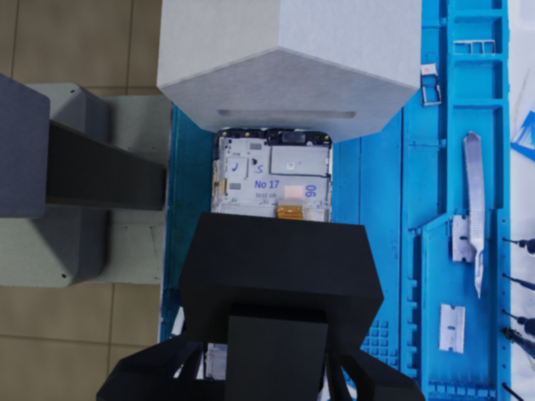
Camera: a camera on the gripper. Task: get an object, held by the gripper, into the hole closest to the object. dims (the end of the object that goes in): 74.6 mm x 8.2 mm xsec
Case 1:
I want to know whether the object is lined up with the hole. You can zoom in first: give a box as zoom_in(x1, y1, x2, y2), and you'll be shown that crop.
zoom_in(120, 10, 400, 290)
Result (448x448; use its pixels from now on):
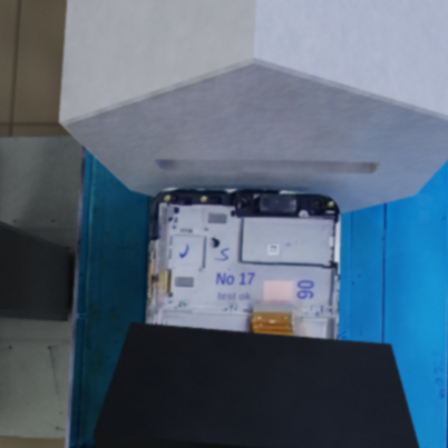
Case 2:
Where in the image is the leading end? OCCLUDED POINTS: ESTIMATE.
[246, 190]
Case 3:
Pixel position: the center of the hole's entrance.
[265, 166]
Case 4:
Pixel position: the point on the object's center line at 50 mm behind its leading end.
[240, 315]
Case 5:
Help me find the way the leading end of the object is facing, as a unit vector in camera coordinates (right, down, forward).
[0.04, -1.00, 0.05]
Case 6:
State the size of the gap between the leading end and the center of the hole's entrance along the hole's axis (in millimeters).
3.9 mm
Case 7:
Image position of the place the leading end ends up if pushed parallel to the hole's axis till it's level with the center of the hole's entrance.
[246, 181]
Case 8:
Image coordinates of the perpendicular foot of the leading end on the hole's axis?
[265, 176]
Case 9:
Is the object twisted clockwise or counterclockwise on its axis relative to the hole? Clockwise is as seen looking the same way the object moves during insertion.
clockwise
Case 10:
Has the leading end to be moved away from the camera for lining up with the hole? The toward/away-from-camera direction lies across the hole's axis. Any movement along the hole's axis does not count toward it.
no
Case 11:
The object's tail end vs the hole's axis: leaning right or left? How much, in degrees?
0°
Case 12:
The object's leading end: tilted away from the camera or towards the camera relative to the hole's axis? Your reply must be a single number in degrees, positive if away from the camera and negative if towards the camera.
0
